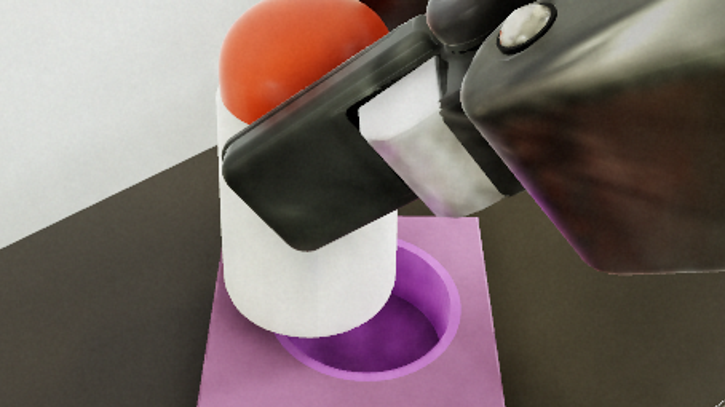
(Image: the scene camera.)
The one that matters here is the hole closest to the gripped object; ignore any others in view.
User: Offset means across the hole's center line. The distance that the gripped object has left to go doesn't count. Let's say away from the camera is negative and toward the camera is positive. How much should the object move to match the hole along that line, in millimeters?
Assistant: +2.9 mm

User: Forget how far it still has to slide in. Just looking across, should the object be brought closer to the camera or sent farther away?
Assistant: closer

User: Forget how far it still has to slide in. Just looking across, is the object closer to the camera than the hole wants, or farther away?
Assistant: farther away

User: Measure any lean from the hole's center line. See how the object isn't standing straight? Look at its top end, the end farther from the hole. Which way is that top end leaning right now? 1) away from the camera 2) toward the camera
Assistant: 1

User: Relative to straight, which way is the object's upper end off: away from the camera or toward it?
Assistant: Its upper end is off away from the camera.

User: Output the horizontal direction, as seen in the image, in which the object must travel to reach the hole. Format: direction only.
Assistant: right
